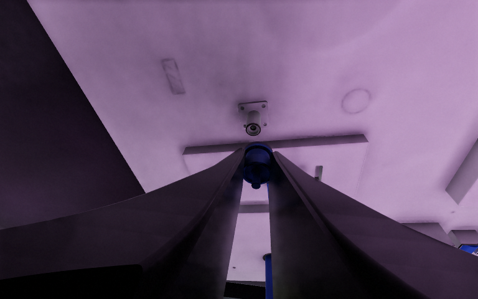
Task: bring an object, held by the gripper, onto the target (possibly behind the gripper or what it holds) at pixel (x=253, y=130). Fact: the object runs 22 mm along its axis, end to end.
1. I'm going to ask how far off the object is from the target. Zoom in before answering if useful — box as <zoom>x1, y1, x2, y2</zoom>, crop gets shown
<zoom>210, 100, 310, 200</zoom>
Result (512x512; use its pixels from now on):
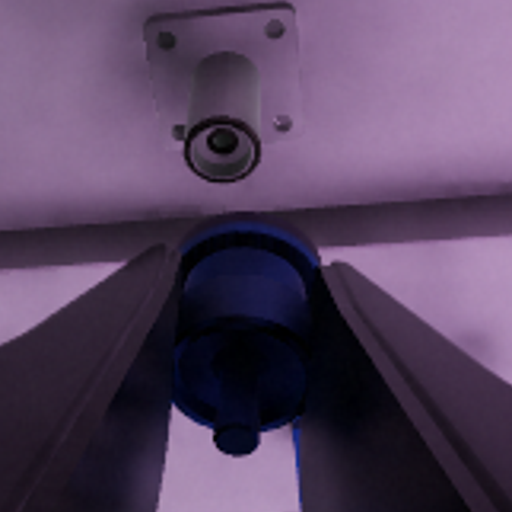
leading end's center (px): [245, 271]
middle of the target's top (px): [222, 153]
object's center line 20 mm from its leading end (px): [237, 423]
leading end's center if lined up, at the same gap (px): [216, 256]
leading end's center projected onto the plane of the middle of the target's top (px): [247, 167]
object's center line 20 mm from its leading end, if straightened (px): [242, 428]

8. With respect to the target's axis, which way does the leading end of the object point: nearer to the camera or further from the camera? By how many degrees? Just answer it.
further, 2°

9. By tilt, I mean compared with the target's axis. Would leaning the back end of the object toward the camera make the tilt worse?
Yes

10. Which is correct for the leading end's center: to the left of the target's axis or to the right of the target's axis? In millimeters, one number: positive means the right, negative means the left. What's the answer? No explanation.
2.8

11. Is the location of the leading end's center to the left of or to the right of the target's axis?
right

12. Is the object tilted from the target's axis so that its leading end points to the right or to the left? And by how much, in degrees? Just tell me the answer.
right, 1°

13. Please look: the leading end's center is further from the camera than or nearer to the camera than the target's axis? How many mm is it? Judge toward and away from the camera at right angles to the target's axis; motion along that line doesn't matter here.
further, 1.7 mm

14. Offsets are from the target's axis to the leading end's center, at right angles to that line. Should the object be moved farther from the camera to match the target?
No
